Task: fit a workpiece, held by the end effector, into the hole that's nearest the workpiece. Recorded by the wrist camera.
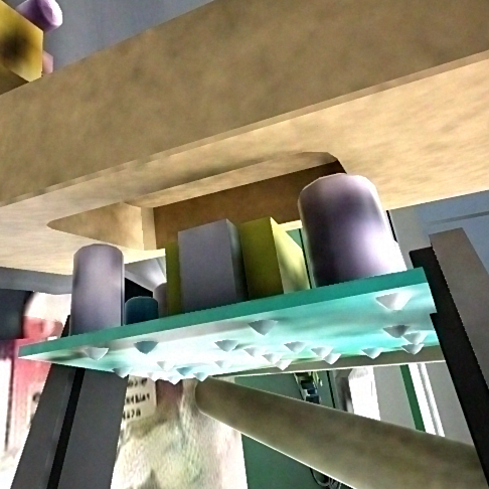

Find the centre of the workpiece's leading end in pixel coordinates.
(238,246)
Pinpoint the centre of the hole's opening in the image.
(210,214)
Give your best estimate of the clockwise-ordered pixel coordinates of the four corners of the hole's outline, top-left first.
(32,224), (331,143), (367,205), (147,252)
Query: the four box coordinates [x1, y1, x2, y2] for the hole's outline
[32, 143, 367, 252]
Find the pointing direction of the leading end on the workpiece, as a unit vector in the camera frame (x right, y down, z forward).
[-0.06, -0.85, 0.53]
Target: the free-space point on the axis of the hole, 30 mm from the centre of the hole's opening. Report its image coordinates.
(234,392)
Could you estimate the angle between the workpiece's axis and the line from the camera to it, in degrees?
69°
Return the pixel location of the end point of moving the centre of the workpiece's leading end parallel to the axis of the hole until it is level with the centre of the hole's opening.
(232,204)
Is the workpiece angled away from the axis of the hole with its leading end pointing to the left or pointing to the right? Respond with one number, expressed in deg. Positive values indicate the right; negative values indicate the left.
1
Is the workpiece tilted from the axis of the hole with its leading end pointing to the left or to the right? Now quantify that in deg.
Right, 1°
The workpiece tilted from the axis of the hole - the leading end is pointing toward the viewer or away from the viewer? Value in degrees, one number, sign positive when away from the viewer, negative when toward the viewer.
10
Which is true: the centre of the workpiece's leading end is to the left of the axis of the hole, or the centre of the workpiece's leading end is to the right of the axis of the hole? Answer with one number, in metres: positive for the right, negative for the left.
0.0041
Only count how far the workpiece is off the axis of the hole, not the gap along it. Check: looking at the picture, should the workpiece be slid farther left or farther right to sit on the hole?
Farther left
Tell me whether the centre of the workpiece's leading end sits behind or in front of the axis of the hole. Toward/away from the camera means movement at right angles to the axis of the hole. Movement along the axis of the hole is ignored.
In front
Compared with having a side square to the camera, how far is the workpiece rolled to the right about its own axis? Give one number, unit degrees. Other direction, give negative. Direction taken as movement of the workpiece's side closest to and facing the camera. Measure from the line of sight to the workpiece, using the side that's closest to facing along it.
-19
